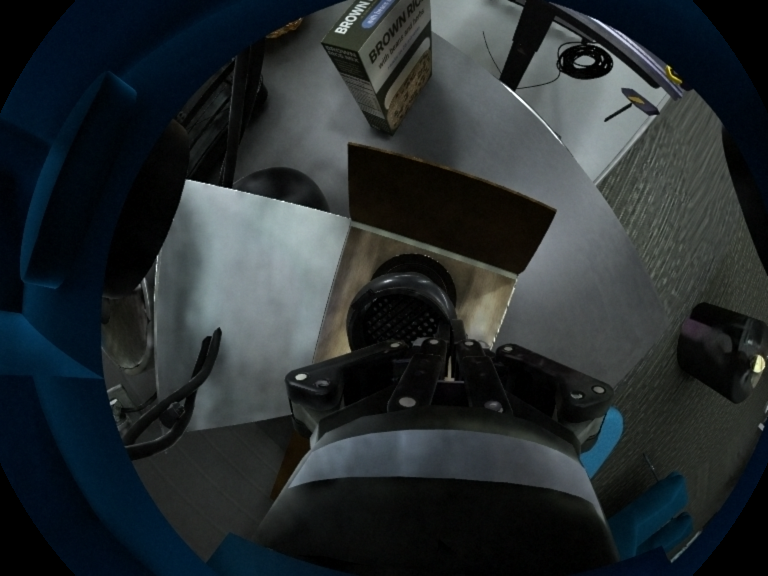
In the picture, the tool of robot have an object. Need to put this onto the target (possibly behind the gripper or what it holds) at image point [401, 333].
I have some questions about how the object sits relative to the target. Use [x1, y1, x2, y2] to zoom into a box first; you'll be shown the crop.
[320, 220, 520, 420]
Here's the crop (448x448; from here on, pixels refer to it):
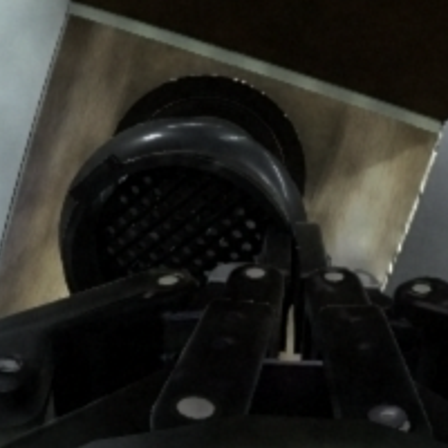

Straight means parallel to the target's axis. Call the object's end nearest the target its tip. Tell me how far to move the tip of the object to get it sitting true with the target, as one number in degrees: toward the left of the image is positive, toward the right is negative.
9.5°

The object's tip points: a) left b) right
b

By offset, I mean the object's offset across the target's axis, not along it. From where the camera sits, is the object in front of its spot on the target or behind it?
in front

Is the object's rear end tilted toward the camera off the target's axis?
no

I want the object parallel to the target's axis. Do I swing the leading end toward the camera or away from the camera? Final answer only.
away
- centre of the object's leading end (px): x=189, y=247
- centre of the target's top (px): x=182, y=253
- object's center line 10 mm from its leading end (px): x=179, y=261
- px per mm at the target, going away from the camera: 2.9
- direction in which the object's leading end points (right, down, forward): [0.35, -0.27, 0.90]
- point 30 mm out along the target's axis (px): x=171, y=286
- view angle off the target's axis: 18.7 degrees
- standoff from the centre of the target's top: 11.9 mm
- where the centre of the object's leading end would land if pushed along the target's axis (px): x=192, y=236
